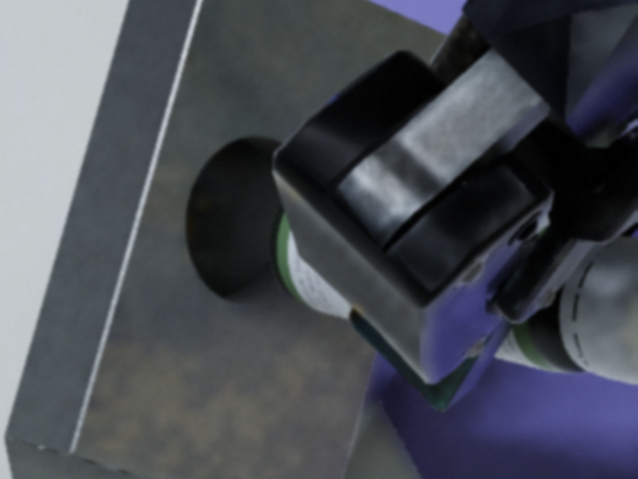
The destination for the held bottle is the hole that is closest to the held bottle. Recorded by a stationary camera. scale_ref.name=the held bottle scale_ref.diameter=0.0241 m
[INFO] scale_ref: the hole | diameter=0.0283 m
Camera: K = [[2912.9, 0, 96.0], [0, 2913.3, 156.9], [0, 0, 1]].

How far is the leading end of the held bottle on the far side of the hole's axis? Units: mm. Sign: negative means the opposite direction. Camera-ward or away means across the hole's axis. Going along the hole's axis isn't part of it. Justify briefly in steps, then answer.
Leading end at (313, 235), hole at (253, 220)
Gap along the axis ≈ 4.3 mm
Pushed straight in, it lands at (297, 233)
Its miss has a component of 45.7 px further from the camera
Scale that way ≈ 4.64 px/mm
Offset = 45.7 / 4.64 = 9.8 mm
Answer: 9.8
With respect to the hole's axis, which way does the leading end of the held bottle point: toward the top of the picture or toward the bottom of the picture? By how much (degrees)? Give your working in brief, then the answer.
Leading end at (313, 235)
50 mm back along its center line: (531, 286)
If it were straight, that would be at (519, 263)
The difference has a component of 21.7 px toward the bottom of the picture
At about 6.48 px/mm, that's 21.7 / 6.48 = 3.3 mm
Its tail end leans asin(3.3 / 50) = 4° that way, so its leading end points toward the top of the picture
Answer: 4 degrees up
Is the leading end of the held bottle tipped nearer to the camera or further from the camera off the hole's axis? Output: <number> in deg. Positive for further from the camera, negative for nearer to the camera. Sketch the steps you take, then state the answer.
If it were straight, the held bottle would be seen about 40° from end-on
It's seen about 44° from end-on
Its tail end leans 44 - 40 = 4° further from the camera, so its leading end points nearer to the camera
Answer: -4
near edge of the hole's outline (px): (186, 211)
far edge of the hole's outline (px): (318, 229)
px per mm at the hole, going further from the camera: 4.7
